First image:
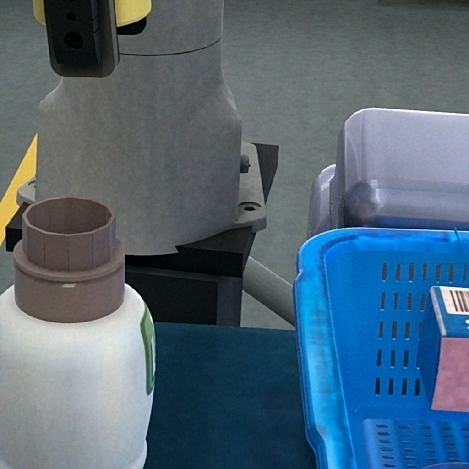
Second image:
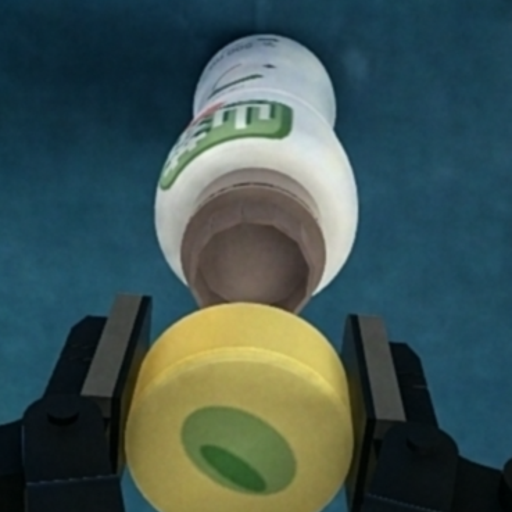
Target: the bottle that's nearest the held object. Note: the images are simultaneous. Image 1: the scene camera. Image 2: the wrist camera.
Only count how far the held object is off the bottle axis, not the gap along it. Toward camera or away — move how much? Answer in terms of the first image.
2.3 mm away from the camera.

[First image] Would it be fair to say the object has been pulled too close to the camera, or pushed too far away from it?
pulled

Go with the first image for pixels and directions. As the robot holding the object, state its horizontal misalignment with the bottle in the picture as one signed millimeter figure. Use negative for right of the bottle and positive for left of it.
-9.0 mm

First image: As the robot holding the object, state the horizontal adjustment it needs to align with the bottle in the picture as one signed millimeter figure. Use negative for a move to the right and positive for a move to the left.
+9.0 mm

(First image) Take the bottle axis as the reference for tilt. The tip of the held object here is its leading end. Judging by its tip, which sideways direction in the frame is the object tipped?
Right

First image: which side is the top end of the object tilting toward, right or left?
left
